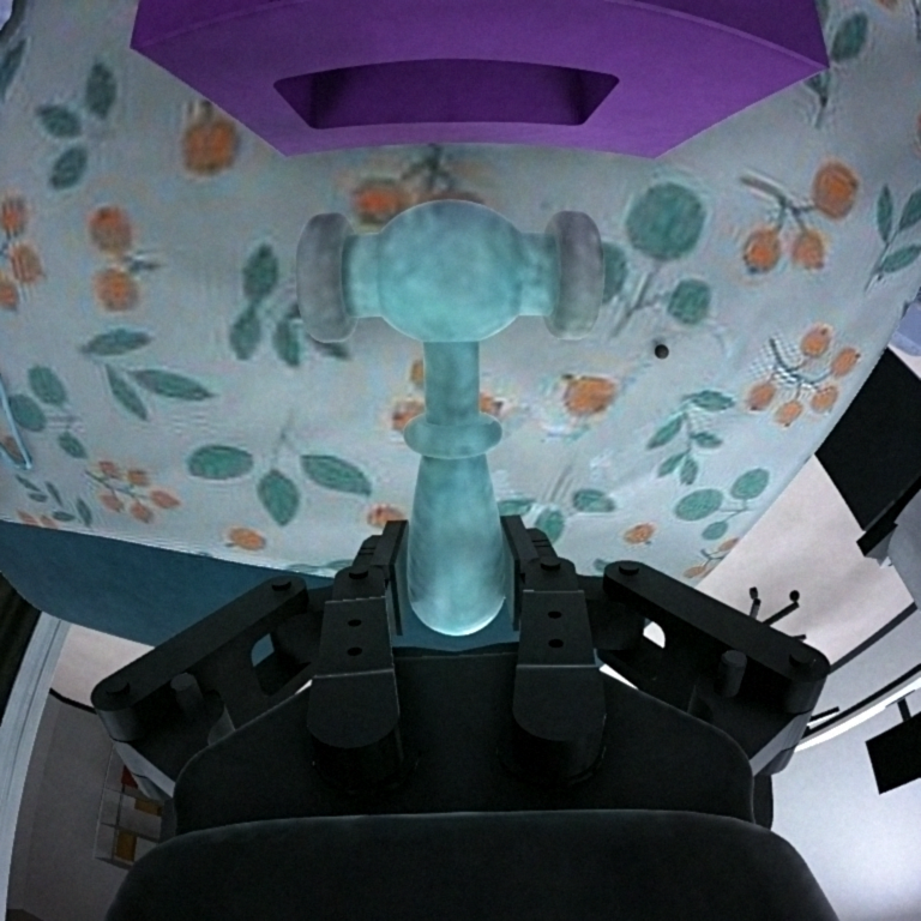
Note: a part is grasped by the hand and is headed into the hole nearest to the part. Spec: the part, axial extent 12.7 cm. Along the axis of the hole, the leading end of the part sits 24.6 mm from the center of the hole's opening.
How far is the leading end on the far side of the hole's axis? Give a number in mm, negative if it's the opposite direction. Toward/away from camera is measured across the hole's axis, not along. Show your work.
Leading end at (449, 201), hole at (446, 95)
Gap along the axis ≈ 24.6 mm
Pushed straight in, it lands at (448, 114)
Its miss has a component of 19.2 px to the far side
Scale that way ≈ 1.48 px/mm
Offset = 19.2 / 1.48 = 13.0 mm
So: 13.0
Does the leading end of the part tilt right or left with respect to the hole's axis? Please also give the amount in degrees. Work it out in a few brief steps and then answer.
Leading end at (449, 201)
50 mm back along its center line: (451, 391)
If it were straight, that would be at (451, 391)
The difference has a component of 0.1 px left
At about 3.8 px/mm, that's 0.1 / 3.8 = 0.0 mm
Its rear end leans asin(0.0 / 50) = 0° that way
So: 0°
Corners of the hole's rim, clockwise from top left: (265, 78), (627, 73), (579, 128), (314, 132)
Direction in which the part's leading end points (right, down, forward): [-0.01, -0.94, -0.34]
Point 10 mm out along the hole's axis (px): (446, 132)
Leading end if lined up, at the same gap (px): (447, 190)
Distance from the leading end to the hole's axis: 13.0 mm
